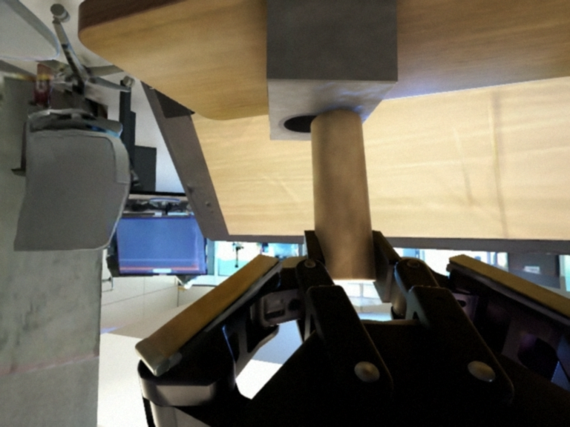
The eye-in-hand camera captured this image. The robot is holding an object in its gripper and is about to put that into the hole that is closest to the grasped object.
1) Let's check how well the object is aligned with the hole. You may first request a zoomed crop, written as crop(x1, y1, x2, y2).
crop(230, 30, 500, 300)
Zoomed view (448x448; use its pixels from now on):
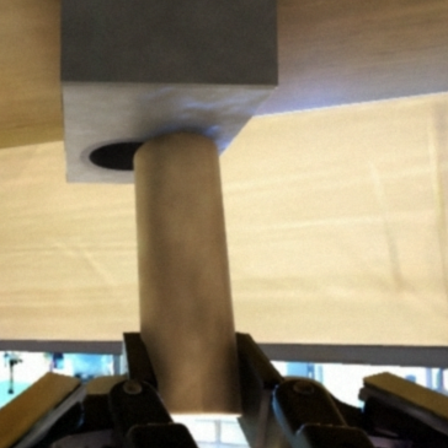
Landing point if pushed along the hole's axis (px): (175, 146)
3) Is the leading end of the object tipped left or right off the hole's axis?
Left
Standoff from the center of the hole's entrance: 3.3 mm
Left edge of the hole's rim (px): (89, 159)
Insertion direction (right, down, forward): [0.00, -1.00, 0.05]
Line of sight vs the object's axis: 58.0°
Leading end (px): (175, 156)
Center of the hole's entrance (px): (130, 157)
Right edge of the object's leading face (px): (218, 152)
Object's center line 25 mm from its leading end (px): (179, 221)
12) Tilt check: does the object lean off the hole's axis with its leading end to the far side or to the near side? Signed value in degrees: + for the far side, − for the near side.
12.8
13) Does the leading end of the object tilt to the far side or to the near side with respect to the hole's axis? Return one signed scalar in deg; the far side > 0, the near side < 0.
12.8
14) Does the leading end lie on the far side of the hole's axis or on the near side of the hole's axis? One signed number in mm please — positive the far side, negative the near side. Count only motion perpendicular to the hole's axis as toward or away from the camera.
-8.8
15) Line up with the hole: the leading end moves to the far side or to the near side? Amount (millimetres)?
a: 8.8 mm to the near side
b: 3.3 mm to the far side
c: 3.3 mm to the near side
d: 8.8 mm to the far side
d
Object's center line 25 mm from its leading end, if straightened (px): (175, 226)
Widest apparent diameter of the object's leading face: 85 px
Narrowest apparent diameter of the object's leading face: 46 px
